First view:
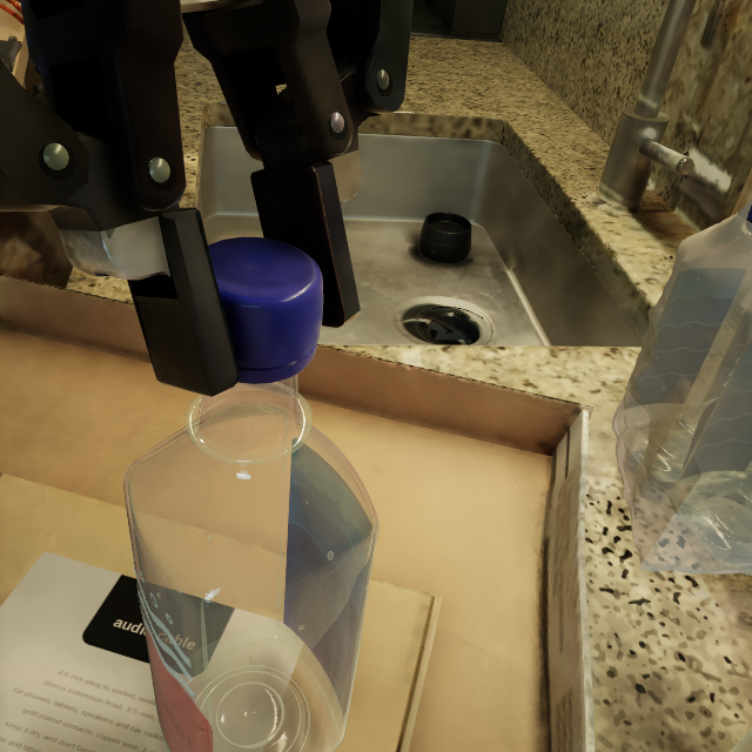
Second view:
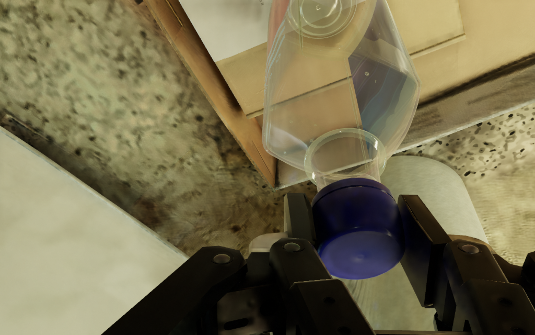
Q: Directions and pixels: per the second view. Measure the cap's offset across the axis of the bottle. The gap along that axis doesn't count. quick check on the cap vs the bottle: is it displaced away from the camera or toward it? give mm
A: away from the camera, 0.7 mm
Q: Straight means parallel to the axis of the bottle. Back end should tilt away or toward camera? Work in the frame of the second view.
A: toward
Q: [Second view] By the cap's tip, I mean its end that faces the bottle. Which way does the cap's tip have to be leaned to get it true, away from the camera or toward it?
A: Away
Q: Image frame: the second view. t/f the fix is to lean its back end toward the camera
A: true
